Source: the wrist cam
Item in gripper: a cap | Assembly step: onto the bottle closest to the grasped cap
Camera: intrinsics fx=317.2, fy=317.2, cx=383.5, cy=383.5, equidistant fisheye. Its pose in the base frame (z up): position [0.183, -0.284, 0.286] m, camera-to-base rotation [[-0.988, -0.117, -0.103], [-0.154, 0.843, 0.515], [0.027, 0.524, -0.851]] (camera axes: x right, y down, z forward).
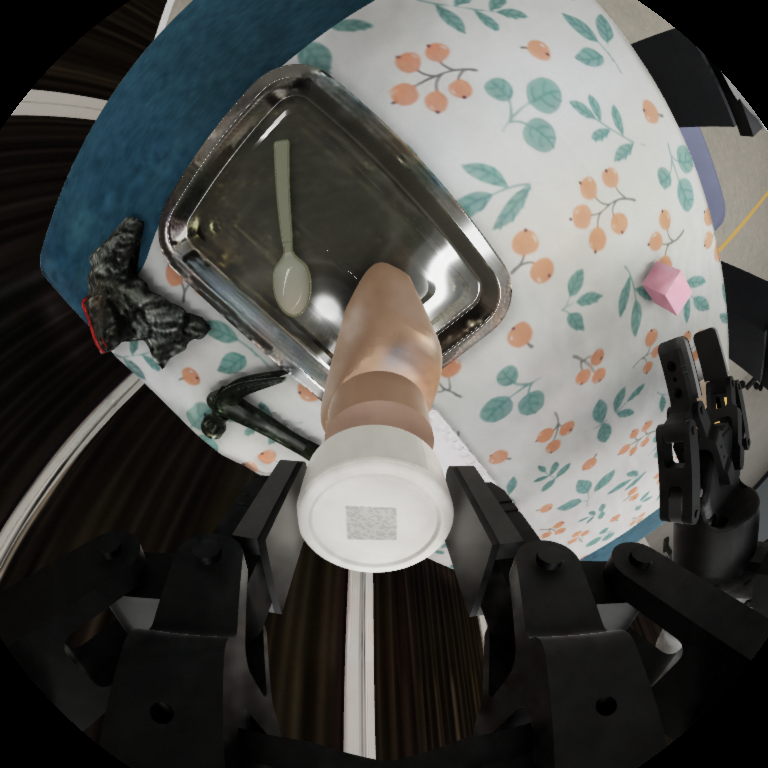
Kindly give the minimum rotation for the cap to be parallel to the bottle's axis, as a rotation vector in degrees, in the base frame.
[-13, -2, 0]
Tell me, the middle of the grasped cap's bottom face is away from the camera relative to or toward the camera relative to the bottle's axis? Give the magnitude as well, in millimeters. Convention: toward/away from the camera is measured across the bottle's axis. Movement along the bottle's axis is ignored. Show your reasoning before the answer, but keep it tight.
Leading end at (374, 485), bottle at (379, 446)
Gap along the axis ≈ 15.9 mm
Pushed straight on, it lands at (374, 449)
Its miss has a component of 3.4 px away from the camera
Scale that way ≈ 2.17 px/mm
Offset = 3.4 / 2.17 = 1.6 mm
So: Away, 1.6 mm
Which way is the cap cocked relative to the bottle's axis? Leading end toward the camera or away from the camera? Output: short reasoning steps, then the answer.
If it were straight, the cap would be seen about 50° from end-on
It's seen about 37° from end-on
Its tail end leans 50 - 37 = 13° toward the camera, so its leading end points away from the camera
So: Away
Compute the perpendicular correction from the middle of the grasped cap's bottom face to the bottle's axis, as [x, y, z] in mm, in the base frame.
[-1.5, -1.8, 0.0]
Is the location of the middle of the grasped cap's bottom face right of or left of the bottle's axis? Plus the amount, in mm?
Left, 1.7 mm
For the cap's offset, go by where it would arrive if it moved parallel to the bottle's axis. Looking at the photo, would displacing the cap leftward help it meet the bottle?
No
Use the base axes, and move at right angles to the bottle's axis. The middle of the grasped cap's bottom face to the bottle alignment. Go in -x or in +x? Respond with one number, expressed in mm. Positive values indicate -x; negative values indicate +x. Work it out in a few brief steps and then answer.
Move right ≈ 1.7 mm, along [-0.99, -0.15, 0.00]
Move away from the camera ≈ -1.5 mm, along [-0.15, 0.99, 0.00]
x: 1.7 × -0.99 + -1.5 × -0.15 = -1.5 mm
So: 1.5
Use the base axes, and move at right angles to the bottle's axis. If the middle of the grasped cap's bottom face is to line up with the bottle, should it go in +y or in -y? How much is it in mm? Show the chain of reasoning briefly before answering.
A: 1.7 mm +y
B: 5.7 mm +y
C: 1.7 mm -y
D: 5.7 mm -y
Move right ≈ 1.7 mm, along [-0.99, -0.15, 0.00]
Move away from the camera ≈ -1.5 mm, along [-0.15, 0.99, 0.00]
y: 1.7 × -0.15 + -1.5 × 0.99 = -1.7 mm
So: C
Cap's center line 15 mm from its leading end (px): (374, 519)
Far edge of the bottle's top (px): (379, 482)
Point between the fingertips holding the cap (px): (376, 503)
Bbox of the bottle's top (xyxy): [324, 400, 434, 481]
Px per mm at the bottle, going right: 3.0
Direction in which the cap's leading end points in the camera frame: [-0.03, -0.32, 0.95]
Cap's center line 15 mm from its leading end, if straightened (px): (374, 527)
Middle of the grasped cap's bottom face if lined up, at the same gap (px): (380, 482)
